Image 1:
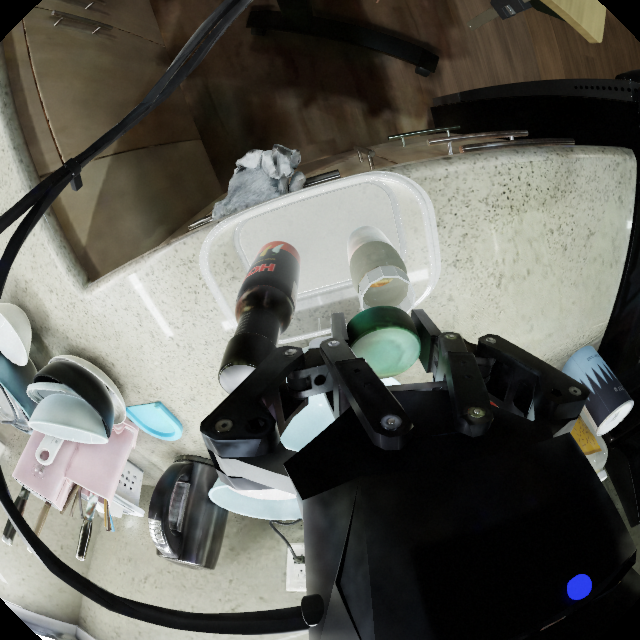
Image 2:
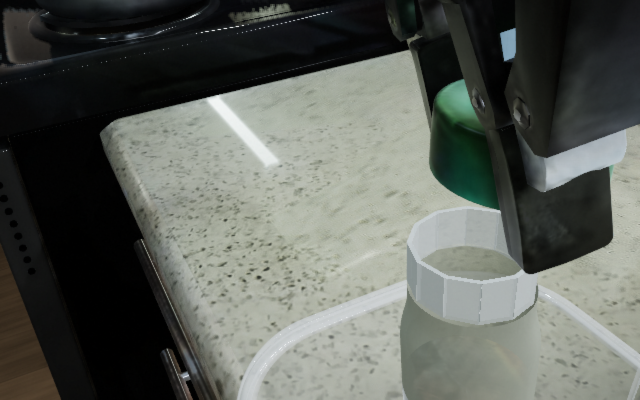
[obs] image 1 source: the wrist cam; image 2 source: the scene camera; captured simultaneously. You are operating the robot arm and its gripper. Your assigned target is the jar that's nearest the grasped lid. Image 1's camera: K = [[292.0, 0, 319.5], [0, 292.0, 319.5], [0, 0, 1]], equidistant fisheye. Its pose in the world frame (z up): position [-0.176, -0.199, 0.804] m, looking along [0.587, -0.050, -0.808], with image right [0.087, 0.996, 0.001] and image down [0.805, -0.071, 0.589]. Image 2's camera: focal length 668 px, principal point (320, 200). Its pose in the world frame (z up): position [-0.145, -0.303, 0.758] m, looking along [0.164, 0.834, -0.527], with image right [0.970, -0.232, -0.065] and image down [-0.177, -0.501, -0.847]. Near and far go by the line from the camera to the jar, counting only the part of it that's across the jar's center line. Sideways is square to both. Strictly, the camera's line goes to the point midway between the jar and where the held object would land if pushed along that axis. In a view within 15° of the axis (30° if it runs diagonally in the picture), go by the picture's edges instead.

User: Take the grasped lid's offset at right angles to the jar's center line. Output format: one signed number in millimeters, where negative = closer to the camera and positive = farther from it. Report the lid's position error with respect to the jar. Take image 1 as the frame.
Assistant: 1.5
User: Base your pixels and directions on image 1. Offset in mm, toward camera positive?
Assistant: -1.5 mm
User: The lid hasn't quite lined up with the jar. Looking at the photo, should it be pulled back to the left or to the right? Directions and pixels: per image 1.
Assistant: It should be pulled back to the right.
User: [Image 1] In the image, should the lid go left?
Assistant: No
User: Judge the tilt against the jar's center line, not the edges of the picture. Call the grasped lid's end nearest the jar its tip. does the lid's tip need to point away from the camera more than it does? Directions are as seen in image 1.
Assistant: yes
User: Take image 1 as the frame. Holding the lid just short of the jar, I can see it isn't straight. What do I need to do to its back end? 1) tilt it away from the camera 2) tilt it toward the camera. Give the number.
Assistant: 2
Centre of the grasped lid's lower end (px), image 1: (378, 334)
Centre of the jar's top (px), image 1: (388, 300)
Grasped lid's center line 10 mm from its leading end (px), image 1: (381, 346)
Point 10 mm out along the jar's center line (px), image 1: (391, 309)
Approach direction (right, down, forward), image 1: [0.00, -0.59, 0.81]
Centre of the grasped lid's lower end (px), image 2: (516, 172)
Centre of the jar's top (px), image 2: (473, 241)
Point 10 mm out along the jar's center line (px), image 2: (475, 211)
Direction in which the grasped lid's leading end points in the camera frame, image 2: [0.02, 0.86, 0.52]
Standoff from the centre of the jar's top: 27.2 mm
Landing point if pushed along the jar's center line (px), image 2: (507, 260)
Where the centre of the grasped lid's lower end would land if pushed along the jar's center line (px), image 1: (372, 307)
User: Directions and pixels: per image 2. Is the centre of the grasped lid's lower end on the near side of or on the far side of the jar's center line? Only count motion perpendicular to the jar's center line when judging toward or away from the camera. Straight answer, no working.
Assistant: Near side
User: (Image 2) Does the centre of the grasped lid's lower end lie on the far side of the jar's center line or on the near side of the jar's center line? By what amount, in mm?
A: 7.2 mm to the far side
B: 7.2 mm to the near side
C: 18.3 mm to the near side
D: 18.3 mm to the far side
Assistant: B
